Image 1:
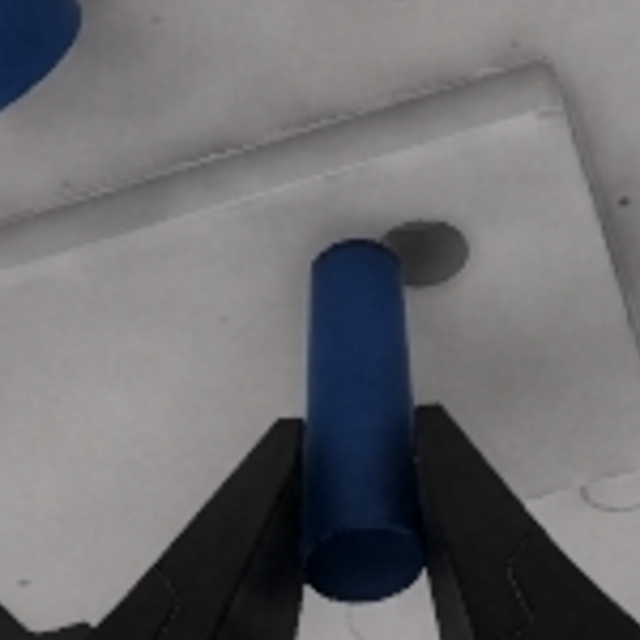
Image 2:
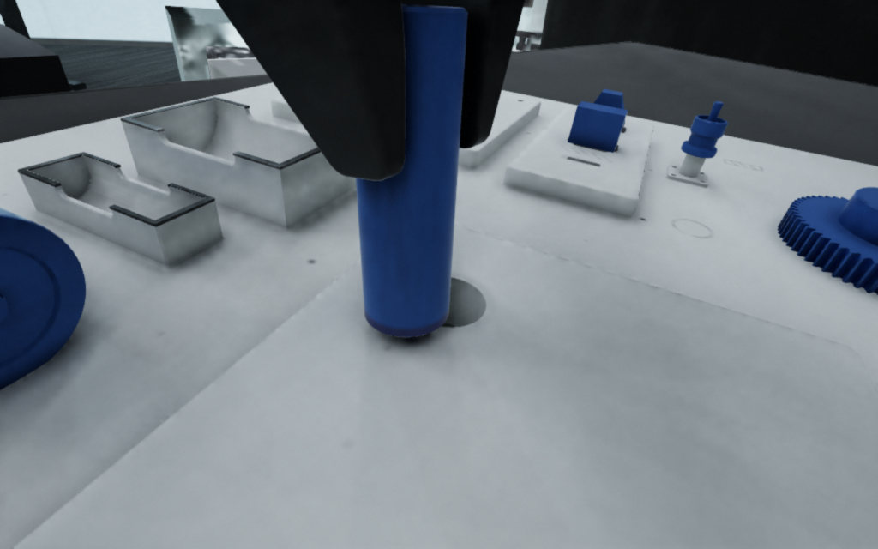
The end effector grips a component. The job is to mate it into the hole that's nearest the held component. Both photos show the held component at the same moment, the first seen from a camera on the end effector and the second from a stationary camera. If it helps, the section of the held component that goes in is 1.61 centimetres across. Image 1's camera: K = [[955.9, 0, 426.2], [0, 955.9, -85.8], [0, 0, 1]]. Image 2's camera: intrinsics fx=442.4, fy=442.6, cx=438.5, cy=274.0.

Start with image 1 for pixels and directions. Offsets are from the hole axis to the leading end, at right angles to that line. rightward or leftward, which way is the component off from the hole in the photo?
leftward
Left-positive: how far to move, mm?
-12 mm
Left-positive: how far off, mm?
12 mm
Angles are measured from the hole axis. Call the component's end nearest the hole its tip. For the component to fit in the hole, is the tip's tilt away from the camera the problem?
Yes
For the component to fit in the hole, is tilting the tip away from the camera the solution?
No
